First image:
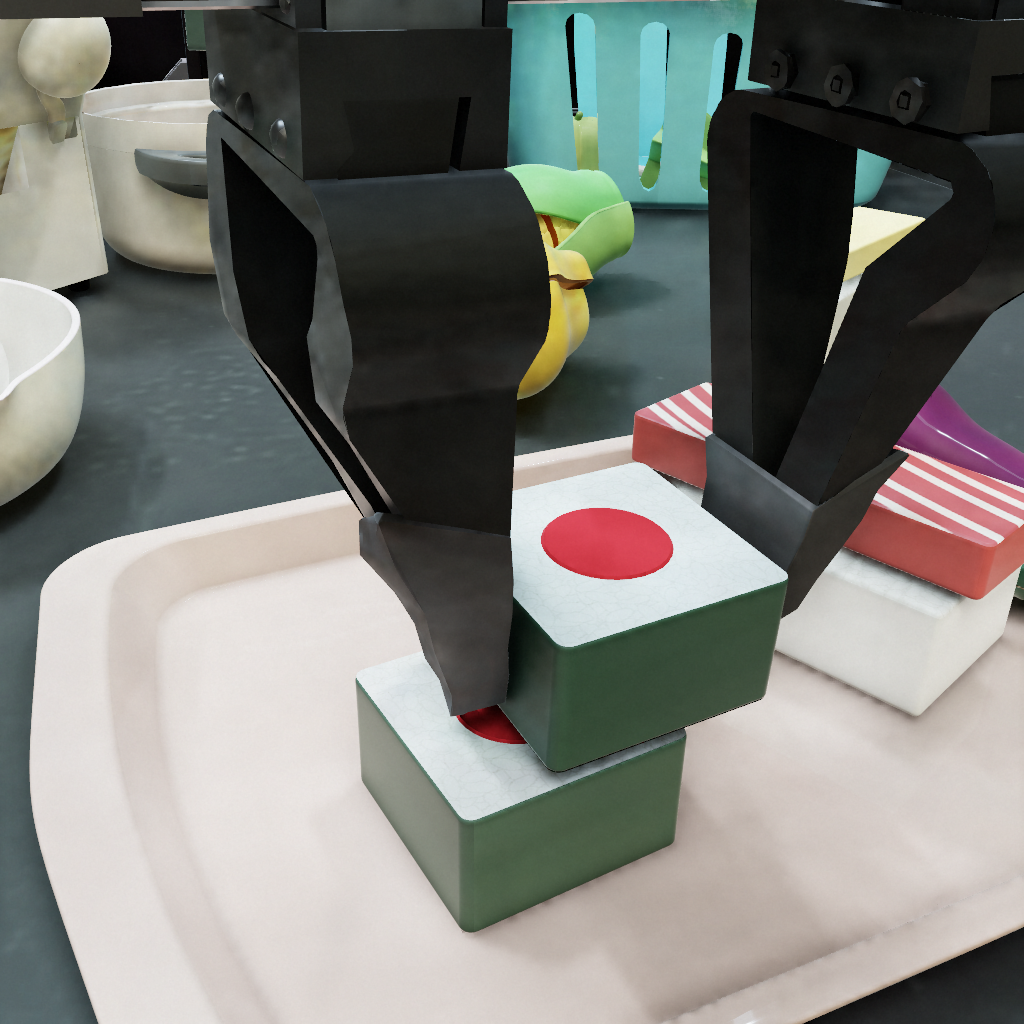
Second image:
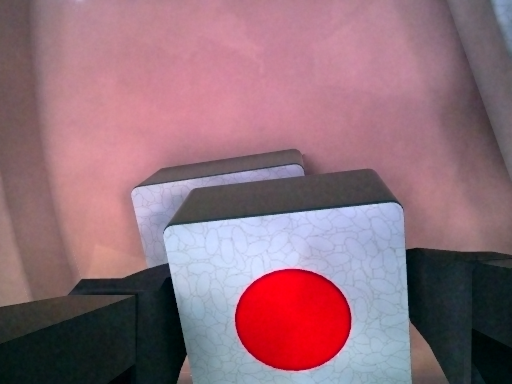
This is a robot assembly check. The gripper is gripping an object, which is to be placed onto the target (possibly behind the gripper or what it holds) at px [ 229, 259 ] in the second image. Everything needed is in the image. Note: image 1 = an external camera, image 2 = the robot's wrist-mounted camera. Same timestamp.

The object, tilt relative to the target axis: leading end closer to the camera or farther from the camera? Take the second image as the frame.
closer

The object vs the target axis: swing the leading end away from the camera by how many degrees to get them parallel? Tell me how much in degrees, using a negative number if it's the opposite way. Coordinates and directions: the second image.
+3

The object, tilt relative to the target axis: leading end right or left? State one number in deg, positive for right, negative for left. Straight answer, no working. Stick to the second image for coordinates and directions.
-1

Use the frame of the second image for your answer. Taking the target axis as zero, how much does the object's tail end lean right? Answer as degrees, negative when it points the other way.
+1

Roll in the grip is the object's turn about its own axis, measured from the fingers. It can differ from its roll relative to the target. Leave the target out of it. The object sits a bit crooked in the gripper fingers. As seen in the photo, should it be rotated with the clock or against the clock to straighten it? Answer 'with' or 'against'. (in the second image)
with

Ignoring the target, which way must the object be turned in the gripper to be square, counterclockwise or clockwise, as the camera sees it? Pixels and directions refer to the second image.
It must be turned clockwise in the gripper.

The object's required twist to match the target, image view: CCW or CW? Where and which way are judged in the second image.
CCW

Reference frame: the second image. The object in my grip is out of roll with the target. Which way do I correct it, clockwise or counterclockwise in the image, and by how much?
Counterclockwise, by 2°.

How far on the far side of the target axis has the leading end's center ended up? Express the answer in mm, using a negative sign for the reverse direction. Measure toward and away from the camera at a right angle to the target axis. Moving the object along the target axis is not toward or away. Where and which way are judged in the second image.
-2.5

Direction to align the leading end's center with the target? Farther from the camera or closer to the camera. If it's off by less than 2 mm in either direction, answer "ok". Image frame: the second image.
farther
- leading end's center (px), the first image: x=595, y=661
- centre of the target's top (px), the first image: x=515, y=700
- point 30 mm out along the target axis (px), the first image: x=520, y=521
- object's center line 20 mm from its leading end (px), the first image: x=606, y=548
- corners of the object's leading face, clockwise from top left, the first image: x=432, y=625, x=629, y=569, x=770, y=699, x=552, y=779
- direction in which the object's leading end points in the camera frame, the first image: [-0.04, 0.86, 0.51]
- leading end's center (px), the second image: x=291, y=264
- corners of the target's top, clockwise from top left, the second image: x=127, y=187, x=304, y=161, x=327, y=328, x=163, y=346
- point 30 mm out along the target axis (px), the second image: x=205, y=335
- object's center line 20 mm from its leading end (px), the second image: x=292, y=317
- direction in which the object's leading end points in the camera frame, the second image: [0.06, -0.29, 0.96]
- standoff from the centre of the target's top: 3.4 mm
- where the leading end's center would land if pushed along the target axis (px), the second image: x=291, y=258
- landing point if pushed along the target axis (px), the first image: x=594, y=679

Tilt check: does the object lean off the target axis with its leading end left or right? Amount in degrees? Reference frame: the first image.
left, 1°
